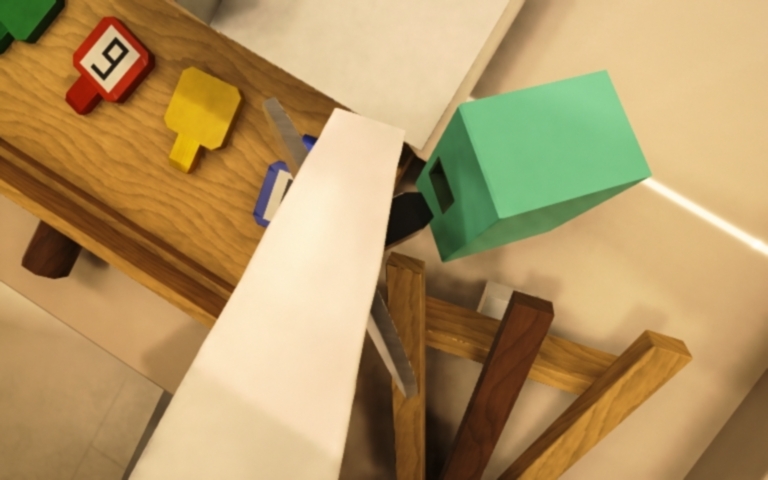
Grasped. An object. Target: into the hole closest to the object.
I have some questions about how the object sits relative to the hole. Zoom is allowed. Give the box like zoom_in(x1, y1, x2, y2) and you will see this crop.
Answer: zoom_in(380, 120, 510, 250)
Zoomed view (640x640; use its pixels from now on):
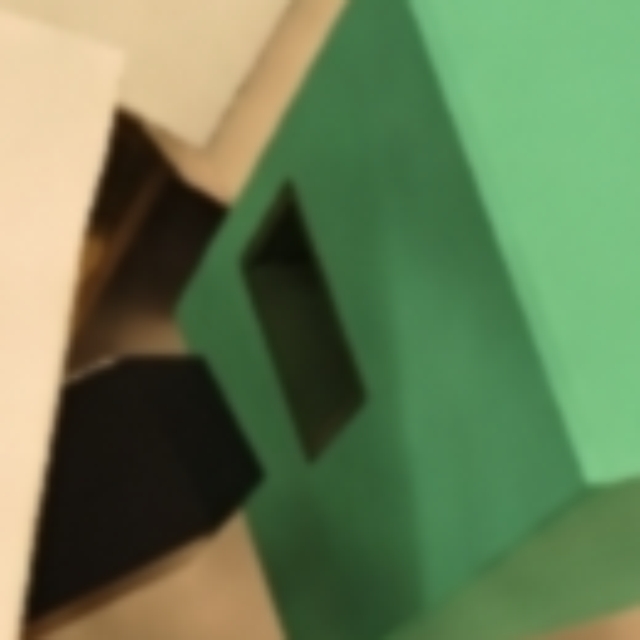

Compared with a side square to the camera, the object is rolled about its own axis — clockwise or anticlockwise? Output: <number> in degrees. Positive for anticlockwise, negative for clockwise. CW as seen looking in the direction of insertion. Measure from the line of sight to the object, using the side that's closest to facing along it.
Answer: +8.0

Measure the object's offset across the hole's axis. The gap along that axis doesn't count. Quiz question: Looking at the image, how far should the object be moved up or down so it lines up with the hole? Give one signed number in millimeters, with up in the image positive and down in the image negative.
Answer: +4.2 mm

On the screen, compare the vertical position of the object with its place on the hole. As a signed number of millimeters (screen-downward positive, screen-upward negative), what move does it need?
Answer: -4.2 mm

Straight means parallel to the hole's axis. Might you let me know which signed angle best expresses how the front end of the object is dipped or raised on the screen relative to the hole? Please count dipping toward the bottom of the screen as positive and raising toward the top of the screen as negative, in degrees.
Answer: -10.5°

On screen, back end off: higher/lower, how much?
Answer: Lower, 10.5°

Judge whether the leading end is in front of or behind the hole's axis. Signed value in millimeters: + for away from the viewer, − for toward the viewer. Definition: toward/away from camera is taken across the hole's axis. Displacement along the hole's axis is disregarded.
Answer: -4.0

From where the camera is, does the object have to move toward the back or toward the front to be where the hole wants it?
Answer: back

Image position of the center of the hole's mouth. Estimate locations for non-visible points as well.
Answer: (299, 326)

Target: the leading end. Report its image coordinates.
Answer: (225, 429)

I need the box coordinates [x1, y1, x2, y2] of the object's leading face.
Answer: [178, 338, 275, 514]

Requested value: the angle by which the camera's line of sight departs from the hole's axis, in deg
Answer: 71.4°

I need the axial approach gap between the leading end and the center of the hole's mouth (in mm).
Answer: 6.6 mm

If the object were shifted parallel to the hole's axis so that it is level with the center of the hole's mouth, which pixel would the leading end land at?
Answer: (343, 396)

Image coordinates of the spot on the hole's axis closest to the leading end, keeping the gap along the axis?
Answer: (184, 357)

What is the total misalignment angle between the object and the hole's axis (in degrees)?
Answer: 10.7°
